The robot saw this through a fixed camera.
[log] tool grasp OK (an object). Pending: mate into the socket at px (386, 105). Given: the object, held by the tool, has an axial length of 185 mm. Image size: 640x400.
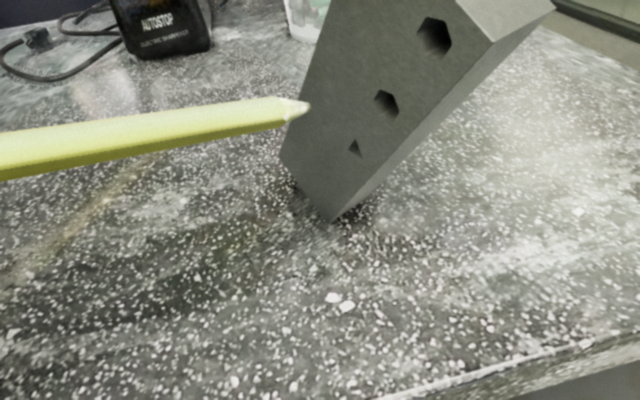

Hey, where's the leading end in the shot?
[309, 106]
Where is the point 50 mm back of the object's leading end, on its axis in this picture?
[116, 138]
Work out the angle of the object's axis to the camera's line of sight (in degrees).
53°
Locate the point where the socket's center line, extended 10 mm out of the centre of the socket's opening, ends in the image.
[362, 119]
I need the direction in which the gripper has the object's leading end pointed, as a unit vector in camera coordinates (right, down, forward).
[0.77, -0.27, 0.58]
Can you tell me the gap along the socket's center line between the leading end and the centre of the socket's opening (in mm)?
22.3 mm
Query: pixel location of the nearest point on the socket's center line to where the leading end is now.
[330, 137]
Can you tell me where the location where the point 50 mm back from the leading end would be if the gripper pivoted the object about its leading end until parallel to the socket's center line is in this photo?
[136, 192]
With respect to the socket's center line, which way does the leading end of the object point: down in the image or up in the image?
Down
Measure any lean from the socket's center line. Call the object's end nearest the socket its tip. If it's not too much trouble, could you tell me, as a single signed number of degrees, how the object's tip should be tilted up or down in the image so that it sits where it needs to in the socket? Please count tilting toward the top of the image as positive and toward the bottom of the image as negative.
+13°
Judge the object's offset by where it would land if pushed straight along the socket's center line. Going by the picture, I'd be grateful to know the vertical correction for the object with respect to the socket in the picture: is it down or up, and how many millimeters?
Down, 10.1 mm
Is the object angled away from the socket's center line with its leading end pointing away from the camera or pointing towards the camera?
Away
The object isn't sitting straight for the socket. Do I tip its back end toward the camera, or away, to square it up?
Away
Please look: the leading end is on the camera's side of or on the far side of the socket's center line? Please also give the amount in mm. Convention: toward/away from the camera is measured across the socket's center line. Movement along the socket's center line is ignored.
Far side, 2.9 mm
